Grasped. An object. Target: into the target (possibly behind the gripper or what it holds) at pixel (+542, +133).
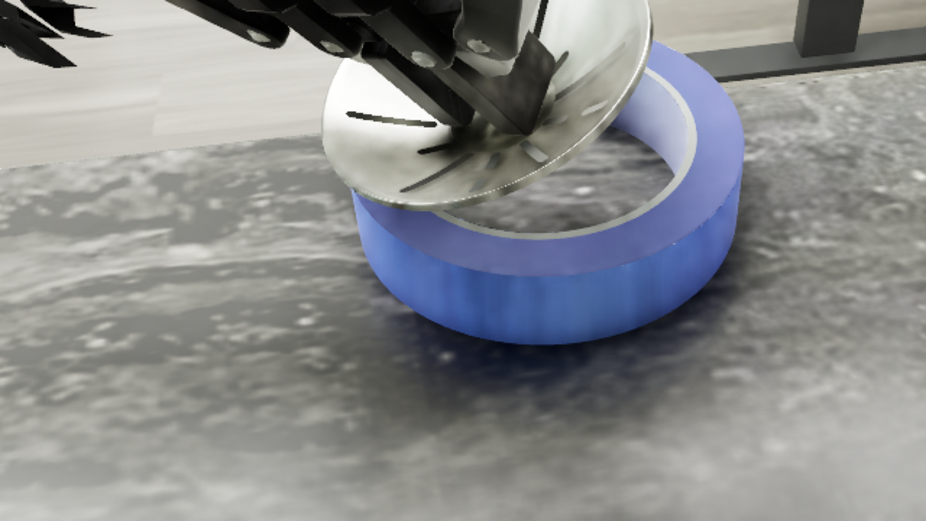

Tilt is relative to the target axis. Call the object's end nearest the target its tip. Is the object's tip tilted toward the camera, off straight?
No.
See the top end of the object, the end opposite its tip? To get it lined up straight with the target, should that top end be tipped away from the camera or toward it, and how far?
Away from the camera, 6 degrees.
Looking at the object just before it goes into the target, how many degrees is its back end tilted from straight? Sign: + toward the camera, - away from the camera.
+6°
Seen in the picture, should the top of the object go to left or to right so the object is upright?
right
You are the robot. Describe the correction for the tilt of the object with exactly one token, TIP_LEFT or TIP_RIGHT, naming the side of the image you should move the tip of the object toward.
TIP_LEFT
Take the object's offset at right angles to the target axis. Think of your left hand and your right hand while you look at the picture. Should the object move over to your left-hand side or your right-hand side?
It should move over to the right-hand side.
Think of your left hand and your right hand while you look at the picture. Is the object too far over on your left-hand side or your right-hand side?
It's too far over on the left-hand side.
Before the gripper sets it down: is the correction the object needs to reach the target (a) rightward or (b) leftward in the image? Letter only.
a
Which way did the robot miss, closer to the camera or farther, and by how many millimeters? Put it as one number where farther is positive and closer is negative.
-11.9 mm
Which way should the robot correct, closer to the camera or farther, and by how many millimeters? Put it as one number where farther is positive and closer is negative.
+11.9 mm
